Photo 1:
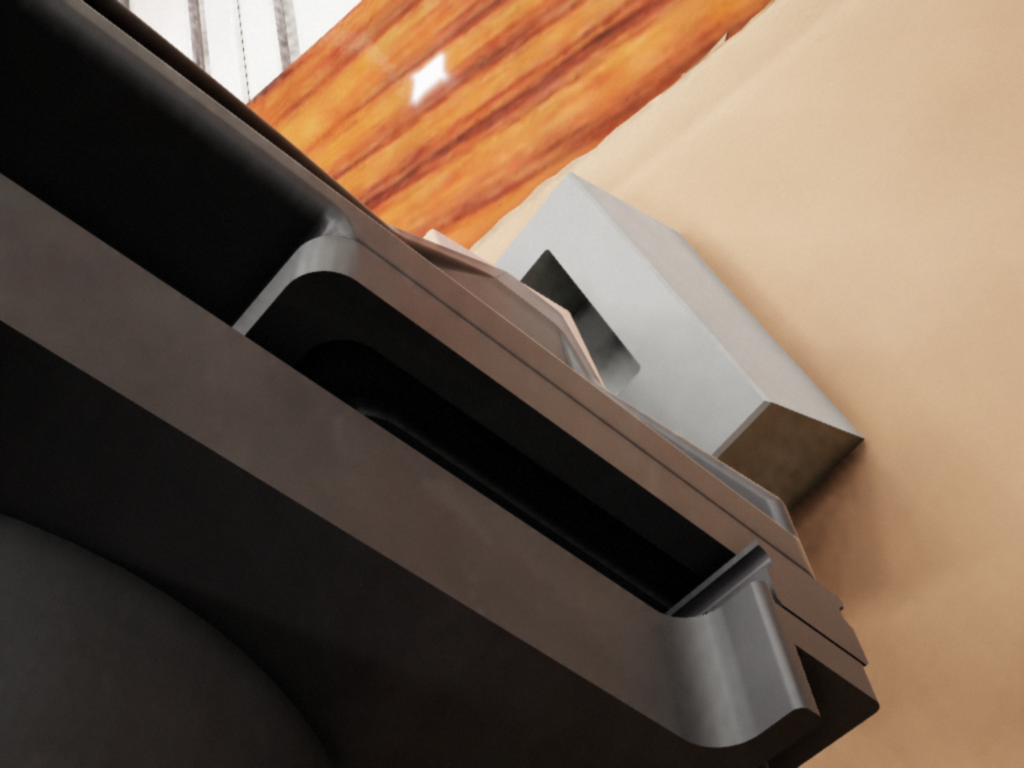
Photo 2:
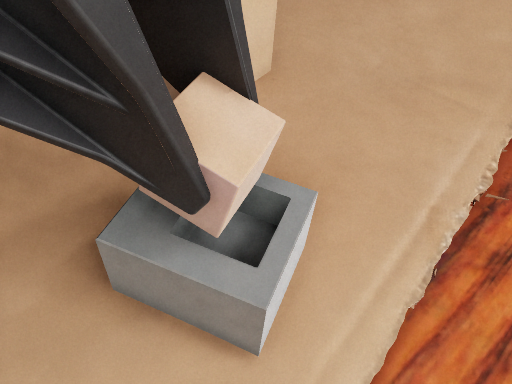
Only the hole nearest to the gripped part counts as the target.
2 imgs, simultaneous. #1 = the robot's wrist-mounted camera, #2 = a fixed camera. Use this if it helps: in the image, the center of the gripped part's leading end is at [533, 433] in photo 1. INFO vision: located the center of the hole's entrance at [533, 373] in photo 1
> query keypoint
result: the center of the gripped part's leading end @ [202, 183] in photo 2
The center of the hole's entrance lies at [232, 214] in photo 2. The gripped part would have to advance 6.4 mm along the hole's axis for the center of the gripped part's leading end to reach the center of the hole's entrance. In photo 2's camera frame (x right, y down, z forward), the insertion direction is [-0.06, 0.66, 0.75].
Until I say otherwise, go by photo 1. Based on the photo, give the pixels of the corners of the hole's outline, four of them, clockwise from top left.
[547, 247], [642, 367], [518, 504], [439, 378]

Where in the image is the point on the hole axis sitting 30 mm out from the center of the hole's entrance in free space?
[400, 330]

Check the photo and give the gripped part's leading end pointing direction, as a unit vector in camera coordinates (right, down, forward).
[0.71, 0.38, 0.59]

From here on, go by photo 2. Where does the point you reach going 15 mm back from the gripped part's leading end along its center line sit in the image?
[210, 155]

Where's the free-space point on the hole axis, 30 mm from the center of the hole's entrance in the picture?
[235, 146]

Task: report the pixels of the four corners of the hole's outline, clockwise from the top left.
[212, 169], [291, 197], [257, 268], [168, 233]

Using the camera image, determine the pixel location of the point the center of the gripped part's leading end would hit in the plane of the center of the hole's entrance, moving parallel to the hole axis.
[202, 195]

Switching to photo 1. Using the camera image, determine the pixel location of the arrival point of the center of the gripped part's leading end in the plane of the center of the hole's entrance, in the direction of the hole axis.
[558, 440]

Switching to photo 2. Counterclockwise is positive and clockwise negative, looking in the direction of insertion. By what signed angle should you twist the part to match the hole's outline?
+4°

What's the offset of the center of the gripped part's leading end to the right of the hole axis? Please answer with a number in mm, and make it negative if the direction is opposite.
-9.9

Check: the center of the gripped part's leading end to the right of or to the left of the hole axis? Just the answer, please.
left

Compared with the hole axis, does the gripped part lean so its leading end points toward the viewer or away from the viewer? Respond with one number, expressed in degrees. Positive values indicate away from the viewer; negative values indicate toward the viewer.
8

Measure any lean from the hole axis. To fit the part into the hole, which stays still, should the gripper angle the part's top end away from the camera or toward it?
Angle the top end 8 degrees away from the camera.

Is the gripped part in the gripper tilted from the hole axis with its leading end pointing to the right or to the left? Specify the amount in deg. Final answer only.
left, 11 degrees

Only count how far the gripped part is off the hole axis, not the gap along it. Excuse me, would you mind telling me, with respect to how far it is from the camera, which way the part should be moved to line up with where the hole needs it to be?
Nearer the camera

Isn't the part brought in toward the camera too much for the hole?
No

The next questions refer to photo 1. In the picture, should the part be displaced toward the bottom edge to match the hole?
No

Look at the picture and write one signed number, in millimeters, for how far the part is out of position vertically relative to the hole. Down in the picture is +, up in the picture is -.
+9.0 mm
